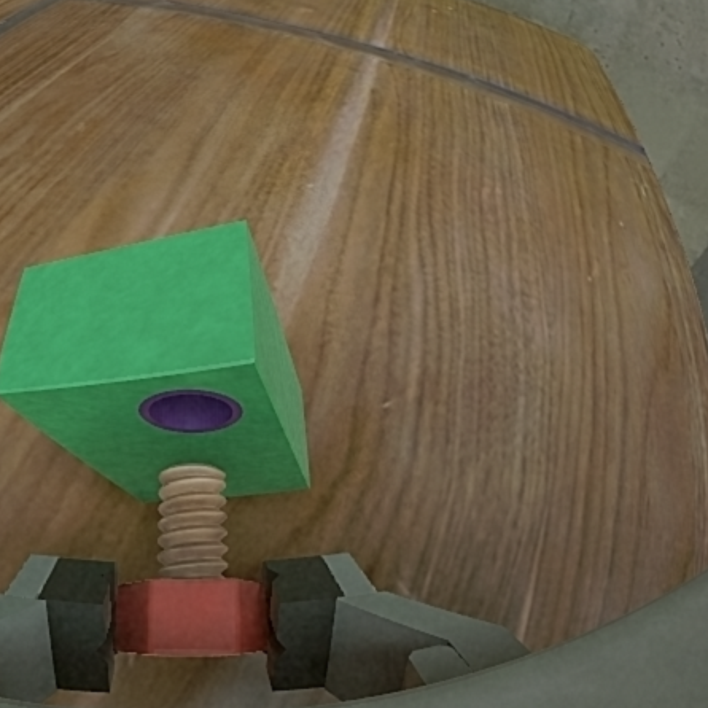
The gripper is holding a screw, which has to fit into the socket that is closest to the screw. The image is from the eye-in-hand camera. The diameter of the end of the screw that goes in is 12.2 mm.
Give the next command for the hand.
Shift the screw 0.010 m toward the viewer. Then guide it straight in.
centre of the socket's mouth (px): (190, 413)
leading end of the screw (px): (192, 471)
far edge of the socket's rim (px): (190, 429)
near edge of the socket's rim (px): (190, 394)
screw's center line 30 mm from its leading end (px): (193, 633)
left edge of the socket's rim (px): (148, 411)
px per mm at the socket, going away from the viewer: 2.4
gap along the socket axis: 0.007 m
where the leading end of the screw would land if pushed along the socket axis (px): (193, 434)
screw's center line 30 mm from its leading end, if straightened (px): (188, 633)
